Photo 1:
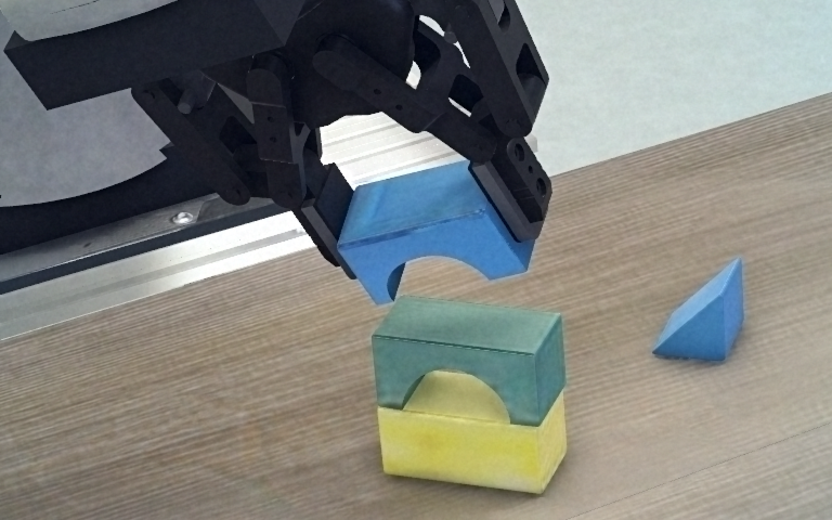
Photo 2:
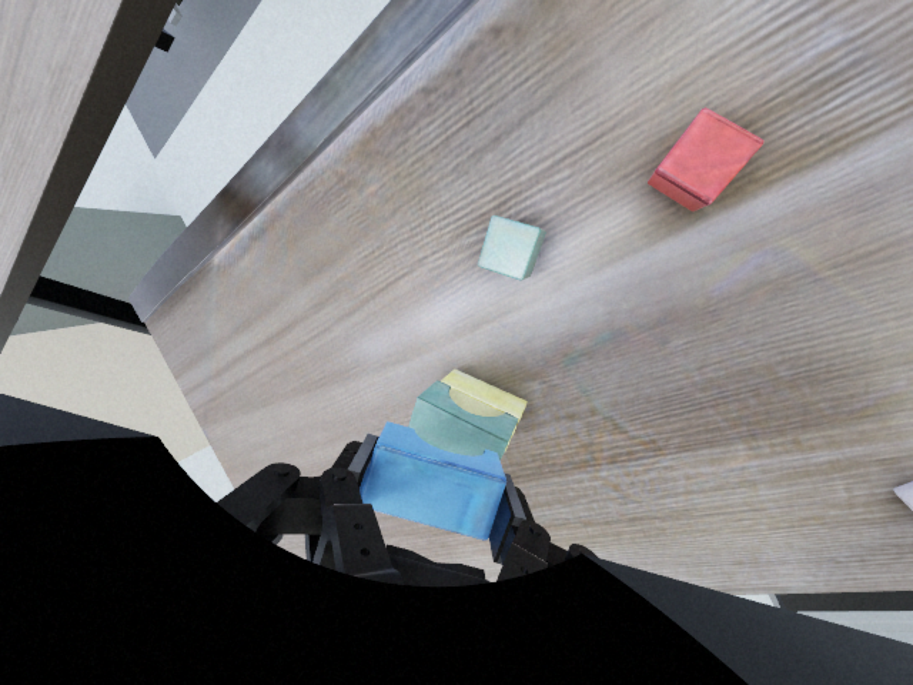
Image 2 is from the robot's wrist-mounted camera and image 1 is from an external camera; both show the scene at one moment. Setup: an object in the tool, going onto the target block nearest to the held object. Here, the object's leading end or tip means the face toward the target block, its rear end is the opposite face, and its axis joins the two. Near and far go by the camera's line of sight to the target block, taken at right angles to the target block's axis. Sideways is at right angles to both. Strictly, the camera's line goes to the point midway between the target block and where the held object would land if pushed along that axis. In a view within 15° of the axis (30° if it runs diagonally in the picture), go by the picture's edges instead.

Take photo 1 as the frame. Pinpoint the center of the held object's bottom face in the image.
(460, 257)

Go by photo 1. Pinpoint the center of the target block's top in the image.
(466, 323)

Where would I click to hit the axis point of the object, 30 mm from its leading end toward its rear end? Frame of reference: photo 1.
(417, 199)

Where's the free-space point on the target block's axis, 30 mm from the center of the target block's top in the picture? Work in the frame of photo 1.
(460, 249)

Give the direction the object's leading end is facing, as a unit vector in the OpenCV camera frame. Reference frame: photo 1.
[0.49, 0.66, 0.57]

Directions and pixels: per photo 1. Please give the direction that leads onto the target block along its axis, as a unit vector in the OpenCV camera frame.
[0.08, 0.87, 0.49]

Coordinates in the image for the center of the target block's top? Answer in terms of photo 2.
(453, 438)

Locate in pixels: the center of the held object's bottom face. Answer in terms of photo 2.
(434, 463)

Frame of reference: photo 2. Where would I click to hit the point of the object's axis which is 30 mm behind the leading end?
(433, 493)

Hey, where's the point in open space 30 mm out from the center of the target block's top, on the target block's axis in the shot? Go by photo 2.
(431, 467)

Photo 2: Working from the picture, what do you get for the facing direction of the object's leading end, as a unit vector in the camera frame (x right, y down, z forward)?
[-0.05, -0.08, 1.00]

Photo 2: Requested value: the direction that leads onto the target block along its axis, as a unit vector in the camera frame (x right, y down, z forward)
[0.37, -0.25, 0.89]

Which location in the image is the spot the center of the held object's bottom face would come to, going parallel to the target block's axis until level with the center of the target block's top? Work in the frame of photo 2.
(453, 437)

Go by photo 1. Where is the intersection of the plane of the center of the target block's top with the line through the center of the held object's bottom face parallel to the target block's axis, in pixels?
(465, 323)

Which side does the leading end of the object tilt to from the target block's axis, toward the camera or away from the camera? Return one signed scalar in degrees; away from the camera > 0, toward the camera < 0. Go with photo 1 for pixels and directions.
10

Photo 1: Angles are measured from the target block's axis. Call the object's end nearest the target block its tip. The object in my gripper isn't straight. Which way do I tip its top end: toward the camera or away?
Away from the camera.

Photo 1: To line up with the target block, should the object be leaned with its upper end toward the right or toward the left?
Its upper end should be leaned toward the right.

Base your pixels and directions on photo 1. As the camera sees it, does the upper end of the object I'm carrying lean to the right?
No

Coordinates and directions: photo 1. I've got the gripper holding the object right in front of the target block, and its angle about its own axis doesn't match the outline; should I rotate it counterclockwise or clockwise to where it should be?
Rotate it 2° clockwise.

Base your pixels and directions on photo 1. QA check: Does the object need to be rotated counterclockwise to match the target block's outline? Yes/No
No

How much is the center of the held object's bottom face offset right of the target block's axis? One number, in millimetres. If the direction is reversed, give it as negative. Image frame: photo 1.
-0.3

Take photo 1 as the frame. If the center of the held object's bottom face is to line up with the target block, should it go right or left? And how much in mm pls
Right, 0.3 mm
